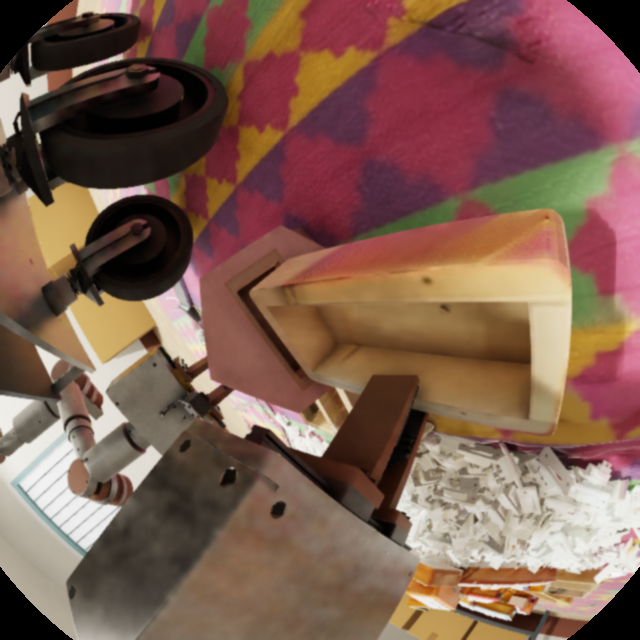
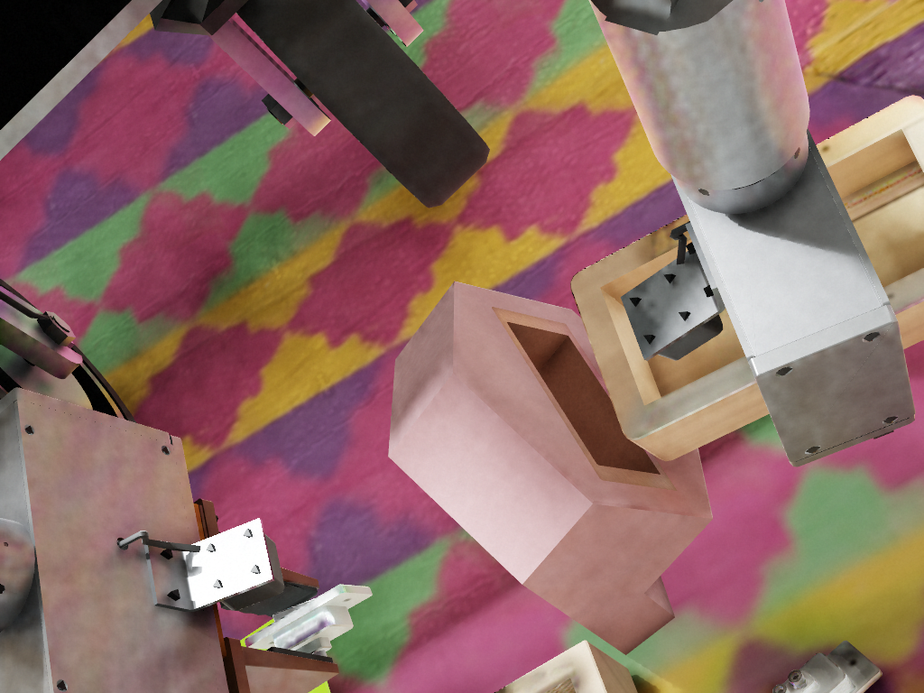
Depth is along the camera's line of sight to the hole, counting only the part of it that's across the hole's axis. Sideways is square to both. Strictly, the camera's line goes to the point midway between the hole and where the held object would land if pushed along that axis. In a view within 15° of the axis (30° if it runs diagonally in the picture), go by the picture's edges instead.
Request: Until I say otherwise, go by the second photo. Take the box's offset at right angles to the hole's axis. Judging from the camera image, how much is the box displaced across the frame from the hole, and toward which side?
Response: 3.1 mm toward the right

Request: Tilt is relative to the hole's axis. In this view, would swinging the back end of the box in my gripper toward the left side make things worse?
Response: No
